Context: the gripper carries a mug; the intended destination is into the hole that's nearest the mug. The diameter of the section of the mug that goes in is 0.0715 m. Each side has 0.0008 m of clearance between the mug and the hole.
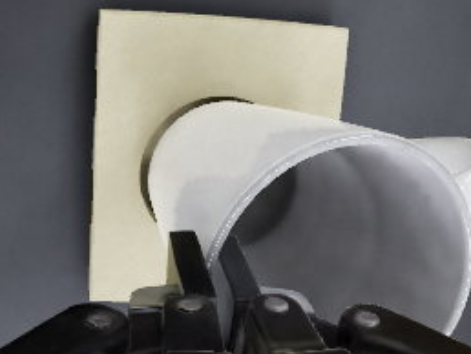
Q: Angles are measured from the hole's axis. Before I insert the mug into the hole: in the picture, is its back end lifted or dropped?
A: Lifted
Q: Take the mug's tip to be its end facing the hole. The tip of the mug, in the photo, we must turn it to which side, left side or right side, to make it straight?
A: right
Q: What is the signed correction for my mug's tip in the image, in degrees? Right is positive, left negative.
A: 2°
